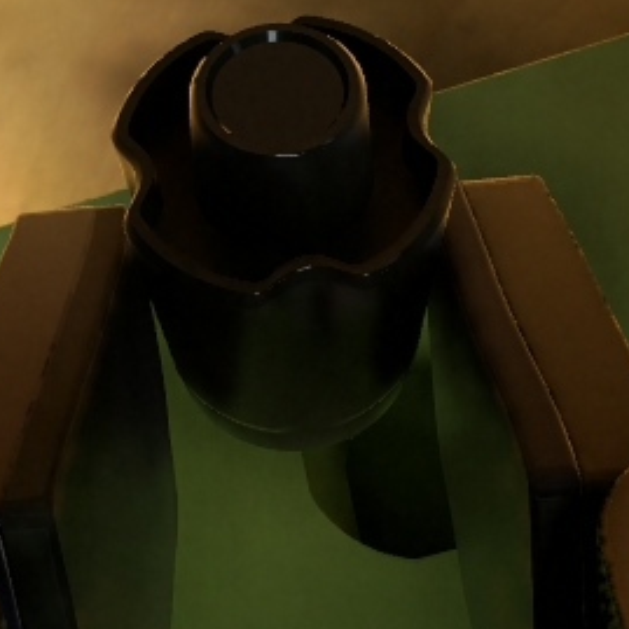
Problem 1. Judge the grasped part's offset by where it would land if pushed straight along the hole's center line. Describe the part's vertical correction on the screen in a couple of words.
Move it down
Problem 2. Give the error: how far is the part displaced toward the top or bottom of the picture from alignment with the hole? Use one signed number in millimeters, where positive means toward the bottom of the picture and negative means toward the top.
-1.6 mm
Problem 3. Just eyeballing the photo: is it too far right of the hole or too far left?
It's too far left.
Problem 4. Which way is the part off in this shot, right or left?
It's off to the left.
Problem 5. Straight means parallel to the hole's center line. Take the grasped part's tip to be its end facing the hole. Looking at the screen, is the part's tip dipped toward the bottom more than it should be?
Yes
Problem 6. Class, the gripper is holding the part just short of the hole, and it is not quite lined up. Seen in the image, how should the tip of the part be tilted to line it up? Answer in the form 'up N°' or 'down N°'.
up 8°
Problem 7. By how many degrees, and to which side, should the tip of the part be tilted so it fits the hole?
13° to the right
